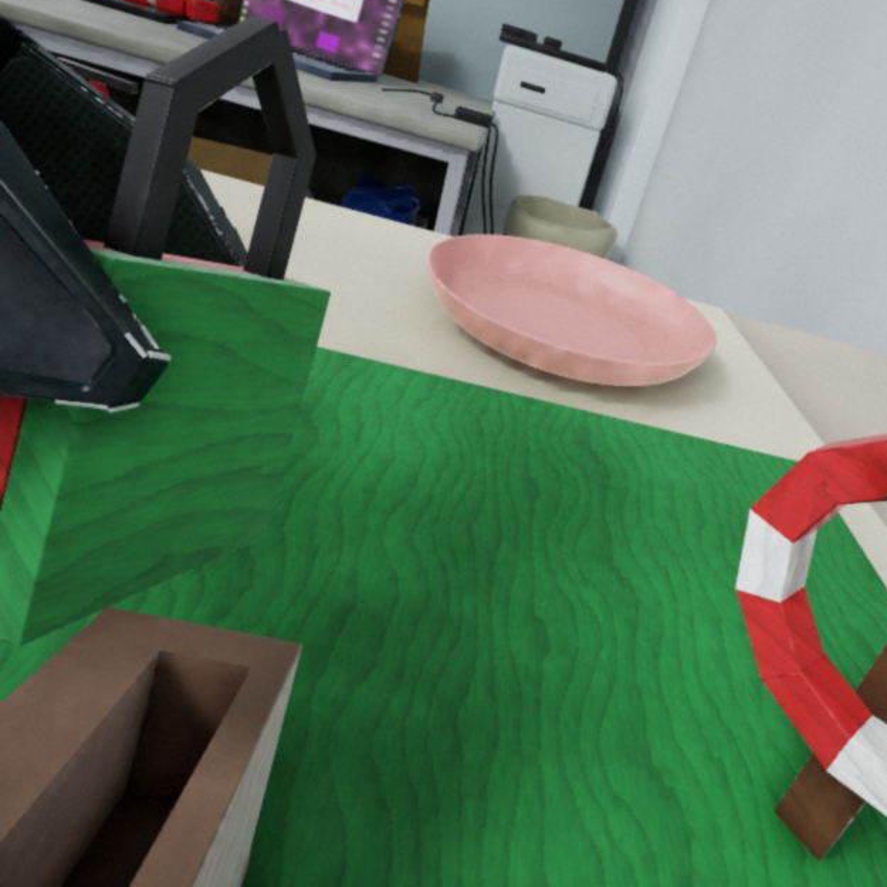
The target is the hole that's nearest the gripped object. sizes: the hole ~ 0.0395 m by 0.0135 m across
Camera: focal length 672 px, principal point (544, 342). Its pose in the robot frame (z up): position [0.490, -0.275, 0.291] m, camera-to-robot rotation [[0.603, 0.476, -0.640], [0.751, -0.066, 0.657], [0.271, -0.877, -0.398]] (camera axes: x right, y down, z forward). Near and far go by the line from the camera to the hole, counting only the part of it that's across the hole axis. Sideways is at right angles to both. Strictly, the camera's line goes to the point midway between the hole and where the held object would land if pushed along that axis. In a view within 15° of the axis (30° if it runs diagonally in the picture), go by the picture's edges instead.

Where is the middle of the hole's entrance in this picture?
(144, 749)
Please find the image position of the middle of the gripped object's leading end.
(131, 563)
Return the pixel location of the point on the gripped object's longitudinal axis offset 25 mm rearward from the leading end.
(180, 369)
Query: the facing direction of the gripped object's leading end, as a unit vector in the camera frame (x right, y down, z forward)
[-0.27, 0.96, 0.05]
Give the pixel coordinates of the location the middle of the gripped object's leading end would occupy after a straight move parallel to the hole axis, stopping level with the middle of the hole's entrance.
(93, 720)
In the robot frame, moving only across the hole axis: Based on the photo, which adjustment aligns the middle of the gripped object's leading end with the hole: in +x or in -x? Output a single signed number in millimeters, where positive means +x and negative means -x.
+7.1
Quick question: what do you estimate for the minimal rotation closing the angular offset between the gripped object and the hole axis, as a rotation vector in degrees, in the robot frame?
[1, 0, 0]
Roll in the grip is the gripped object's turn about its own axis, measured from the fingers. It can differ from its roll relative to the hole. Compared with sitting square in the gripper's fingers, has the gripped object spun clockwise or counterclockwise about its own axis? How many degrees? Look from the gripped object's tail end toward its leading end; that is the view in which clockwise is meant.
19 degrees clockwise
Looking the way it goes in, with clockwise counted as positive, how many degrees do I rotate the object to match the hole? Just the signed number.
-19
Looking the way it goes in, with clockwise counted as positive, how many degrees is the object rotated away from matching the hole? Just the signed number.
+19
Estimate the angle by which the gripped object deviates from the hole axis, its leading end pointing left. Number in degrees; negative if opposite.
+1
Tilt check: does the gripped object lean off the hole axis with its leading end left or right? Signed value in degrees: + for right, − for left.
-1
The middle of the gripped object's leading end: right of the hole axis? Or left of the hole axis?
left
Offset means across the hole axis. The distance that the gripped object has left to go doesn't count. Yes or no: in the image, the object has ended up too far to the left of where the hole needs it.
Yes
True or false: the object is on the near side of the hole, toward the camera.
False
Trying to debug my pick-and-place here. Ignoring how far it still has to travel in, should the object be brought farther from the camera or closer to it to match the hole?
Closer
